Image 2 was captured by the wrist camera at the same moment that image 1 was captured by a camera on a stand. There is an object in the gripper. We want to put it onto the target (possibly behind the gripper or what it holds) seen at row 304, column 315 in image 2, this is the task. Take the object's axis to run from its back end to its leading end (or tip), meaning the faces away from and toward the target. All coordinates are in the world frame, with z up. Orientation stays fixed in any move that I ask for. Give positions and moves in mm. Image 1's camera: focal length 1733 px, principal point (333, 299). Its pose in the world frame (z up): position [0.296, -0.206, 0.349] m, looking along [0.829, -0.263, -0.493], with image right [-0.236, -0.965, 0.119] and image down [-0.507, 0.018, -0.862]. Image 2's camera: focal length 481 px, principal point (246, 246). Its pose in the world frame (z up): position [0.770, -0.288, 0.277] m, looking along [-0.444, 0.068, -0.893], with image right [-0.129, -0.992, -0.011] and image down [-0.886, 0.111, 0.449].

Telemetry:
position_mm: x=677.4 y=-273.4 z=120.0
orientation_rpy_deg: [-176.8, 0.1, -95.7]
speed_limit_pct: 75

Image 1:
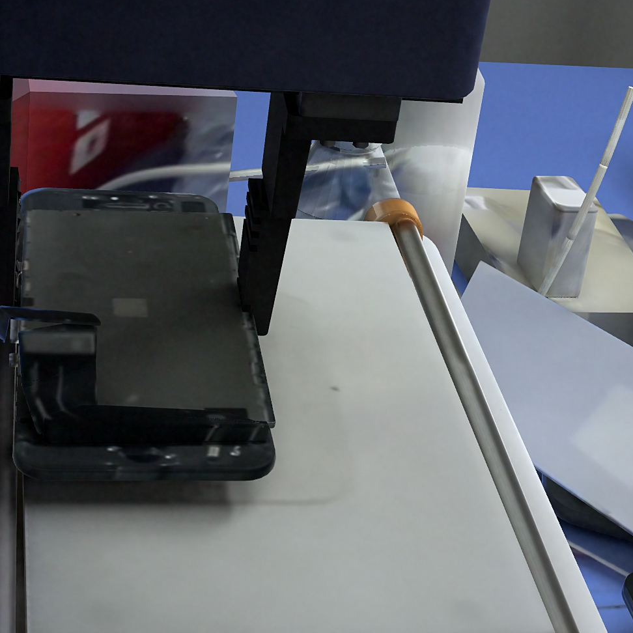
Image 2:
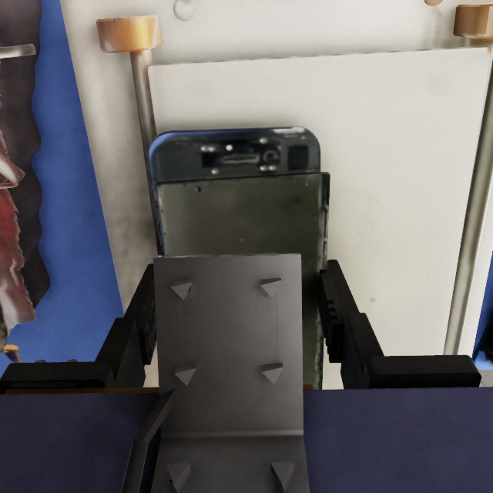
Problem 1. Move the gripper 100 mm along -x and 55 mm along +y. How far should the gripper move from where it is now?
x=-100.0 y=55.0 z=0.0
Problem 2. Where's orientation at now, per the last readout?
[-176.8, 0.1, -95.7]
